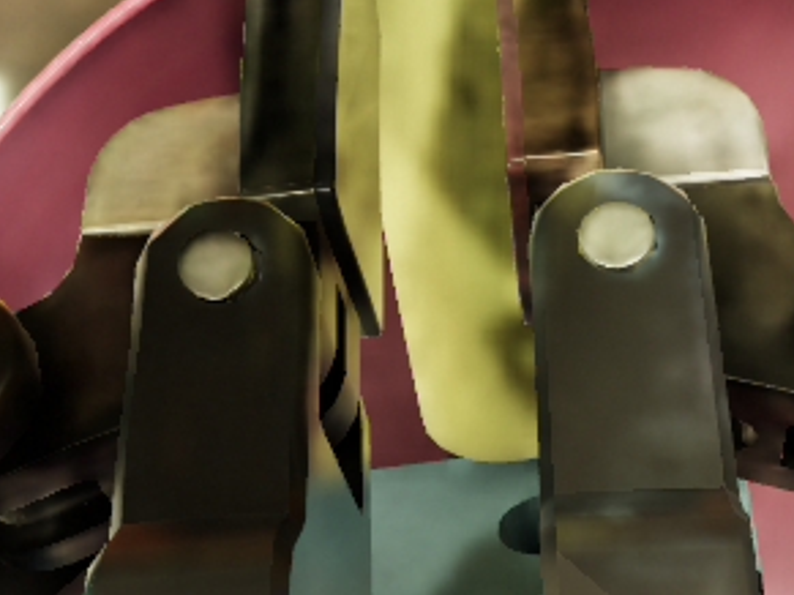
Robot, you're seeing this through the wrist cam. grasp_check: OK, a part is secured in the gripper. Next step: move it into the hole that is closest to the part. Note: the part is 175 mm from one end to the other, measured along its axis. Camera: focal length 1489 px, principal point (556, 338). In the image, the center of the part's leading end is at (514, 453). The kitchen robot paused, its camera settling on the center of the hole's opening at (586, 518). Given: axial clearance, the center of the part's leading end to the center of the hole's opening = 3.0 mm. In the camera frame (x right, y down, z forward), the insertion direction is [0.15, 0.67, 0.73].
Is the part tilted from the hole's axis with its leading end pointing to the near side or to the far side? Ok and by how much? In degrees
3° to the near side
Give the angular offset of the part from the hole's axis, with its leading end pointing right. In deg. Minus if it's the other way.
-4
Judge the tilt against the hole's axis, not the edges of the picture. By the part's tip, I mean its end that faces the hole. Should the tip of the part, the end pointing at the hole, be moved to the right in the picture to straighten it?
Yes
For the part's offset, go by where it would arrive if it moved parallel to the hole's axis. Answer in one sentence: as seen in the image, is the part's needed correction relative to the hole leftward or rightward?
Its needed correction is rightward.
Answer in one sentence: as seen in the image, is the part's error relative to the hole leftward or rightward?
Its error is leftward.
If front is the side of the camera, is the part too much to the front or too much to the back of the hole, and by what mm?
Too much to the back, 10 mm.
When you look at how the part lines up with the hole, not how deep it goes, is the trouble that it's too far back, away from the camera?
Yes
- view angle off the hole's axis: 36°
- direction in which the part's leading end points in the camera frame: [0.09, 0.73, 0.68]
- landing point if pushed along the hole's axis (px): (519, 468)
